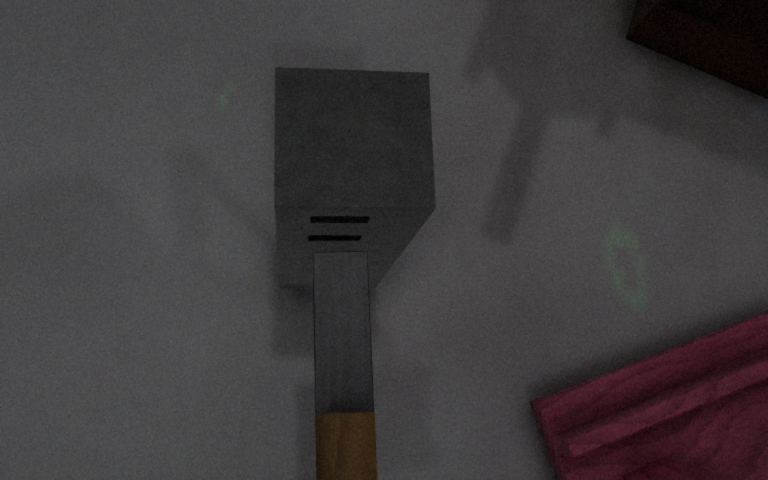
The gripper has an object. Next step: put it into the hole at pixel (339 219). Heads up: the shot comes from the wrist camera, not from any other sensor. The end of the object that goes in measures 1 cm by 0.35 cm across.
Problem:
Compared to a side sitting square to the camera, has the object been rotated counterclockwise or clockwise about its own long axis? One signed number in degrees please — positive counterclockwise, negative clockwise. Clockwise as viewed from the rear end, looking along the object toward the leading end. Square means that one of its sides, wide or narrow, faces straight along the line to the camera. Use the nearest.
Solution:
-3
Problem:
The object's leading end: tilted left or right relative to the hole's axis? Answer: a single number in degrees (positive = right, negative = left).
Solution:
-1
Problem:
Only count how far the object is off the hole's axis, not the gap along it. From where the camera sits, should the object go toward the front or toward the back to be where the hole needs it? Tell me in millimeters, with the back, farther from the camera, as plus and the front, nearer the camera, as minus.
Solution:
+6.1 mm
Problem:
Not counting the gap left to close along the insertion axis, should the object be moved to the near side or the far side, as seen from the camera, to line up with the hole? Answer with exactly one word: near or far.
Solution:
far
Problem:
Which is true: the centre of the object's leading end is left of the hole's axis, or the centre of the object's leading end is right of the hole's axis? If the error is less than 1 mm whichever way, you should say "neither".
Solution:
neither
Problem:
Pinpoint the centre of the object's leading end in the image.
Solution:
[339, 252]
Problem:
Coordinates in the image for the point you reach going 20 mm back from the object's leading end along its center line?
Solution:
[343, 364]
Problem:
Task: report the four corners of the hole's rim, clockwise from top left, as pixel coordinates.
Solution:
[310, 216], [370, 216], [367, 223], [309, 222]
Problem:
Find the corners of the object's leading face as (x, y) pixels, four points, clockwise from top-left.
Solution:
[312, 251], [368, 250], [366, 254], [312, 255]
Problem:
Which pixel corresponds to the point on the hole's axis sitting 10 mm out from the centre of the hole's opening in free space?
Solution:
[340, 270]
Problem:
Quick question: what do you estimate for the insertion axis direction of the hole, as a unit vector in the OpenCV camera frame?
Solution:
[-0.03, -0.97, 0.23]
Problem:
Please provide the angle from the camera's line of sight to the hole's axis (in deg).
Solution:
75
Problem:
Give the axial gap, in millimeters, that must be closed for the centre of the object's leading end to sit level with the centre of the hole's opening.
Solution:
7.9 mm
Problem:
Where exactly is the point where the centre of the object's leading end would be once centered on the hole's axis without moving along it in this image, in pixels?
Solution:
[340, 259]
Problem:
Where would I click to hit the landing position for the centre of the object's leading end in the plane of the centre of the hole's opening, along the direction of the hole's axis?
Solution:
[339, 211]
